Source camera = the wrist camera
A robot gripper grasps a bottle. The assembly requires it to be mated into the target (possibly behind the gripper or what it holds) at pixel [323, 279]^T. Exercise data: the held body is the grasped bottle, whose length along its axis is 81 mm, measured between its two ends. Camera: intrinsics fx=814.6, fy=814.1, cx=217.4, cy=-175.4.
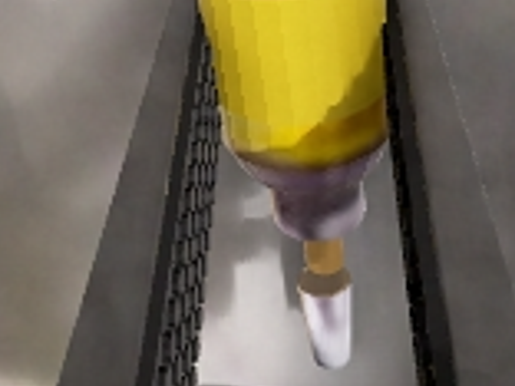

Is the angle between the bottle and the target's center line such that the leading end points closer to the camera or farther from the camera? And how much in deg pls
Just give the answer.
7° farther

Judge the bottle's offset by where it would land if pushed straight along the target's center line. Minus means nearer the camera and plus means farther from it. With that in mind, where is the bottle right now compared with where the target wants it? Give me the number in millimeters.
-4.4 mm

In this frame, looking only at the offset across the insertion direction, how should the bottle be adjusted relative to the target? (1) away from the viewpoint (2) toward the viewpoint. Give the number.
1
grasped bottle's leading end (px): (325, 259)
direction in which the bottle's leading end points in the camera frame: [0.14, 0.96, 0.23]
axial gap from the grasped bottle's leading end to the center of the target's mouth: 7.1 mm
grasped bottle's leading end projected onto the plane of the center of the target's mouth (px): (328, 294)
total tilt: 7°
